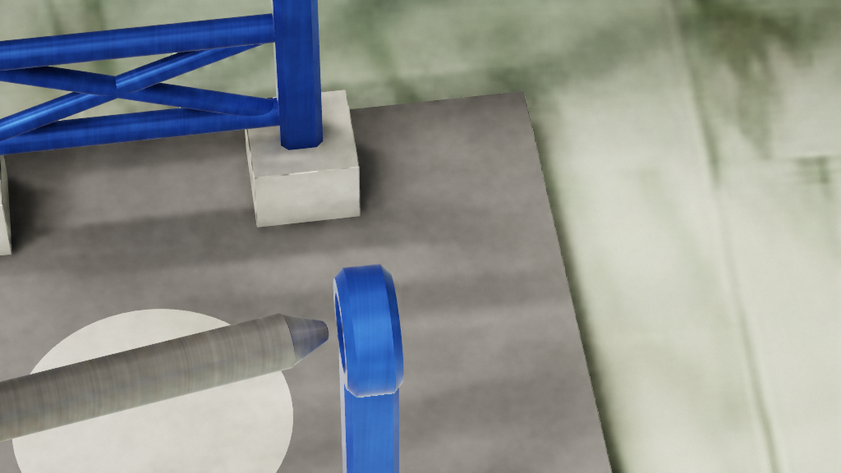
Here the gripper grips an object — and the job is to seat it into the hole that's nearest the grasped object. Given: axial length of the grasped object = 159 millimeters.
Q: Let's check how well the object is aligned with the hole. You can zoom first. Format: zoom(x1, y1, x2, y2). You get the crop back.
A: zoom(150, 230, 370, 450)
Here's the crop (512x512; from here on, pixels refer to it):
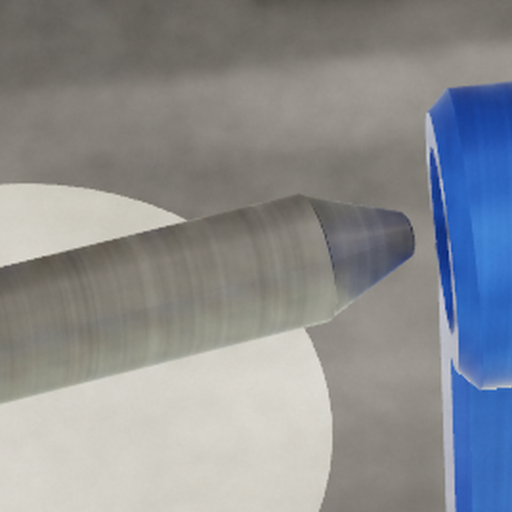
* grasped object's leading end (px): [408, 233]
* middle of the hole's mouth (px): [442, 241]
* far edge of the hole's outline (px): [436, 242]
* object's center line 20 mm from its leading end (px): [202, 285]
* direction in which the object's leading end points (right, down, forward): [0.92, -0.22, 0.31]
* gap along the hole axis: 3.0 mm
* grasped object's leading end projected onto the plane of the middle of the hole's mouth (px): [441, 229]
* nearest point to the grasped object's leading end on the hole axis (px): [409, 245]
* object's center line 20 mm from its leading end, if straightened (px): [191, 258]
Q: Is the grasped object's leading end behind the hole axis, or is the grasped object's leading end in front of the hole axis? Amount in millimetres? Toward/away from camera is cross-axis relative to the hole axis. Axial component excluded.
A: Unclear from this view: somewhere between 11.0 mm in front and 2.0 mm behind. A closer look or another angle would help.
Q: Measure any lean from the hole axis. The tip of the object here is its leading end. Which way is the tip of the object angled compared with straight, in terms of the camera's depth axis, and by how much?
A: Away from the camera, 12°
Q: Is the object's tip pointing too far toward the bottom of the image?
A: No
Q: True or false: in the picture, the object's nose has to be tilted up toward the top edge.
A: False
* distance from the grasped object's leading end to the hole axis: 1.7 mm
